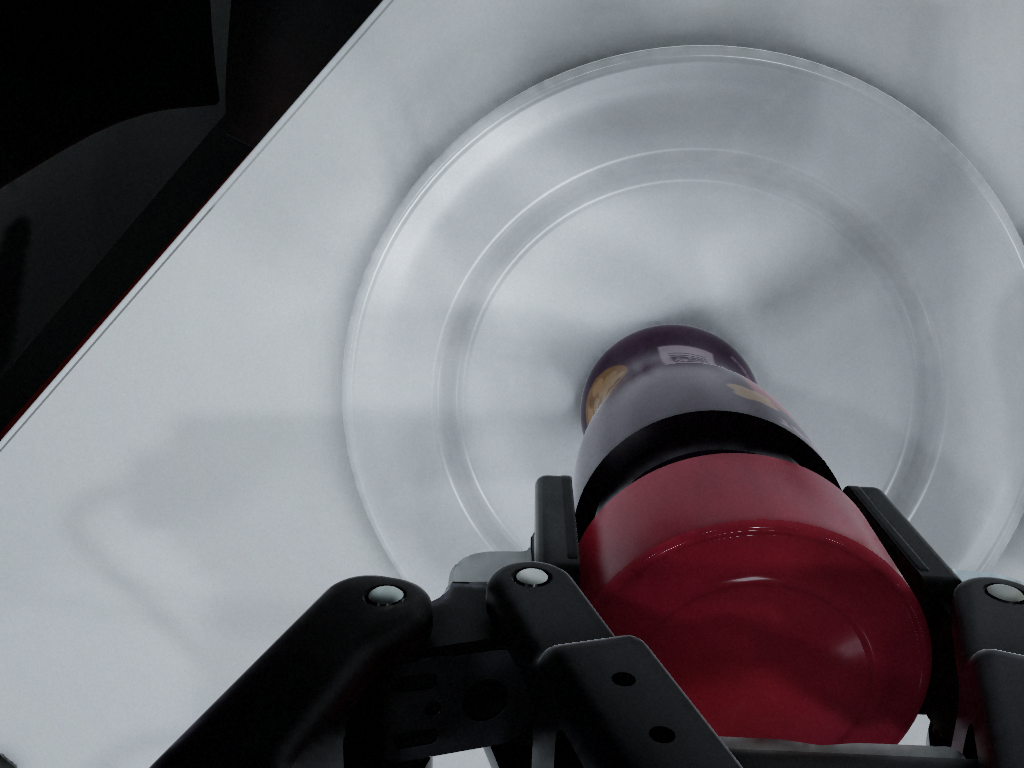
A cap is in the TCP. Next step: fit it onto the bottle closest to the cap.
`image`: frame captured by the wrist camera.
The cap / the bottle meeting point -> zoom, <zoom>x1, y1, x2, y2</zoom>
<zoom>450, 308, 910, 768</zoom>
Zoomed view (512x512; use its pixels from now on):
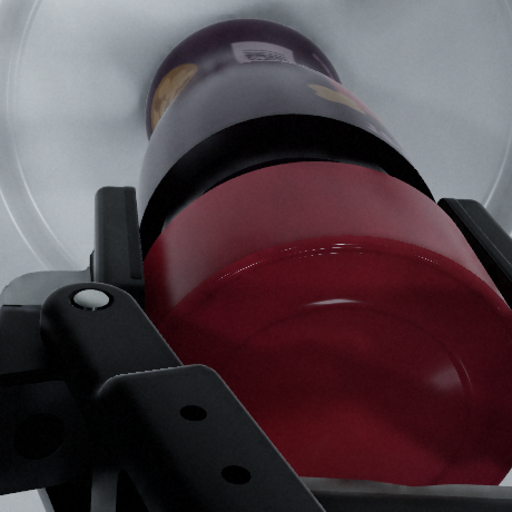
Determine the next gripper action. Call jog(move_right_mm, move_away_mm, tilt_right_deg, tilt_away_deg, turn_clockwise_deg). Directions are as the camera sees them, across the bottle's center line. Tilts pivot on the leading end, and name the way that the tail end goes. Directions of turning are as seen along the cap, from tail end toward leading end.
jog(0.3, -0.8, 0, -9, 0)
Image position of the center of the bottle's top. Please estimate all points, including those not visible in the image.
[298, 292]
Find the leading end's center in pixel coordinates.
[303, 316]
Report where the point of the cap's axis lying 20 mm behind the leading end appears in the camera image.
[331, 407]
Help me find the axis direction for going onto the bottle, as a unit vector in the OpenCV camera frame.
[0.09, -0.22, 0.97]
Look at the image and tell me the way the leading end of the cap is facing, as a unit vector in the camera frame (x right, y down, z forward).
[0.04, -0.37, 0.93]
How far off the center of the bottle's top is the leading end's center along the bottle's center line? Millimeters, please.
6 mm
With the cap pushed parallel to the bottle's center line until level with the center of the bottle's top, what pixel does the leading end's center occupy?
[298, 297]
